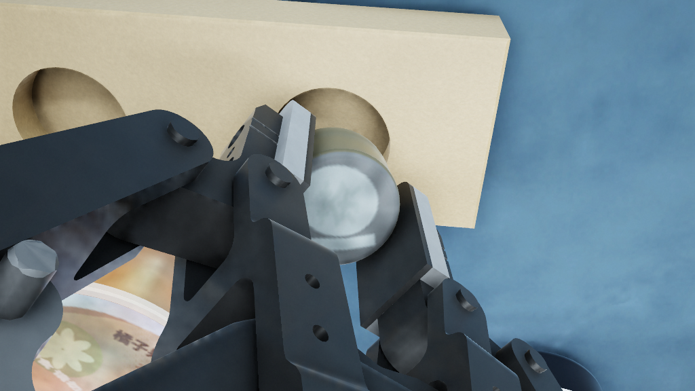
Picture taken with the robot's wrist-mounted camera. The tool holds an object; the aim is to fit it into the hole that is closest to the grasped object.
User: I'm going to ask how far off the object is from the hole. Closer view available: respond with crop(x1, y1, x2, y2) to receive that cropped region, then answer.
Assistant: crop(200, 50, 430, 280)
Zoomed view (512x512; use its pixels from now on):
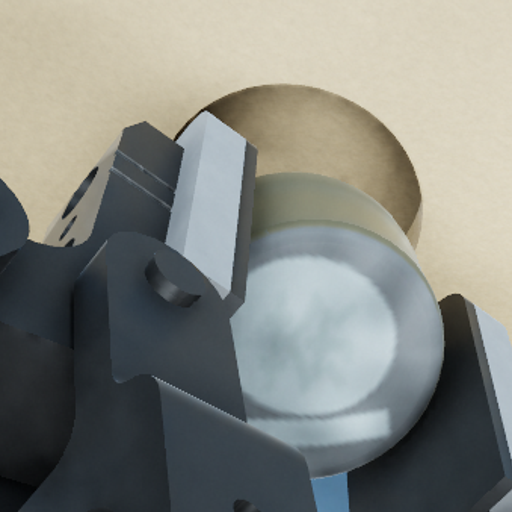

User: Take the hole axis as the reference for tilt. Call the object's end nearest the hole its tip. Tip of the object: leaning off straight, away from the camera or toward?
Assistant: Away
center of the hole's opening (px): (288, 210)
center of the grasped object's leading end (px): (288, 300)
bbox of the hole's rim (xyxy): [155, 84, 421, 325]
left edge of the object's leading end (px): (157, 279)
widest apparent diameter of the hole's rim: 268 px
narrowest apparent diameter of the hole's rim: 239 px
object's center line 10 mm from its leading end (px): (300, 331)
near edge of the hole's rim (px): (314, 87)
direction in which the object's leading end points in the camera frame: [-0.16, -0.36, 0.92]
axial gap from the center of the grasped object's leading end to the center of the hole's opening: 21.7 mm
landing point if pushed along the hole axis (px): (306, 215)
